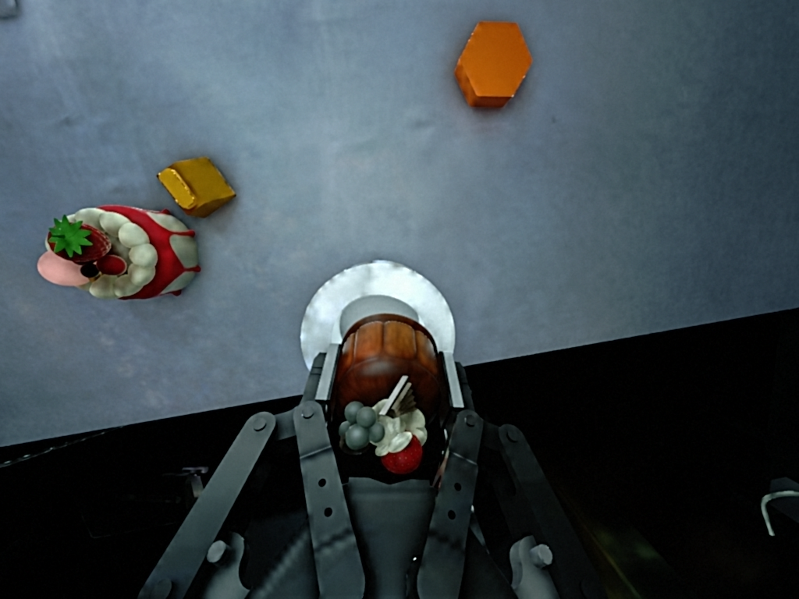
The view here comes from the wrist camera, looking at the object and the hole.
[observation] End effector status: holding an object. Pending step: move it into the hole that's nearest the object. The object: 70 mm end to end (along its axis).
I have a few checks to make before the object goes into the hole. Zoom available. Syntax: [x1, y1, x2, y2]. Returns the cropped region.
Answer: [260, 220, 530, 490]
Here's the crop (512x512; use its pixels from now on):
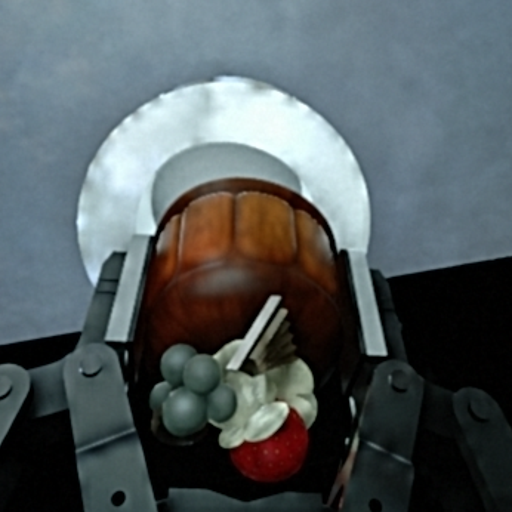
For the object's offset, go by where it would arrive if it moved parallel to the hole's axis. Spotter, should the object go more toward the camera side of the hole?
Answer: Yes
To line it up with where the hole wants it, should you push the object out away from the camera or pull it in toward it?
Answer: Pull in
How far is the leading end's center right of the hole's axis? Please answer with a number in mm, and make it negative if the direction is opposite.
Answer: 6
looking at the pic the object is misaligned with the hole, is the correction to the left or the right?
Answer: to the left
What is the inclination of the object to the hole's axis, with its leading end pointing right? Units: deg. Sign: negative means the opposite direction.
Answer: 3
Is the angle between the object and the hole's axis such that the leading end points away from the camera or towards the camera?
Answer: Towards
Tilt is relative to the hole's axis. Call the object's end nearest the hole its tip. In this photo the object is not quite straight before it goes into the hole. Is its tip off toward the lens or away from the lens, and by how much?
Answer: Toward the lens, 12°
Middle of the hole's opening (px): (226,229)
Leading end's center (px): (244,257)
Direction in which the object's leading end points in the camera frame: [-0.01, -0.38, 0.92]
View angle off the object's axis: 34°
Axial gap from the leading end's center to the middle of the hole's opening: 13 mm
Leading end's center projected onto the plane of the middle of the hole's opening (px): (243,244)
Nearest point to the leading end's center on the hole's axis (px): (226,242)
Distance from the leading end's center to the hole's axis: 8 mm
